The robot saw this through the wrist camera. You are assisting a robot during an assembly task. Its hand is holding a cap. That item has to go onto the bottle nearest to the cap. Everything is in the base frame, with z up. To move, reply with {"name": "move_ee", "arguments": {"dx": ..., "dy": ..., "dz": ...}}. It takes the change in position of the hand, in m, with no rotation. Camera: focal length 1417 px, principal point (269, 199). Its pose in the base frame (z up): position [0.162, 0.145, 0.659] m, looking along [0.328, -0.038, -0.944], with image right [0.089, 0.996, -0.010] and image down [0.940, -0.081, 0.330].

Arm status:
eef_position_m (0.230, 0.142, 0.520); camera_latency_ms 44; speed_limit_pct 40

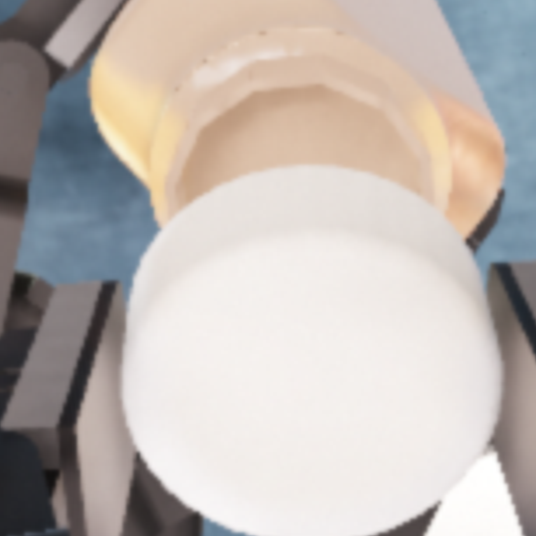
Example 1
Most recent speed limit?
40%
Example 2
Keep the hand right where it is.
{"name": "move_ee", "arguments": {"dx": 0.000, "dy": 0.000, "dz": 0.000}}
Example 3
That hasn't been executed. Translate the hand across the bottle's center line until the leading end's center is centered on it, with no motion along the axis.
{"name": "move_ee", "arguments": {"dx": -0.005, "dy": 0.000, "dz": 0.000}}
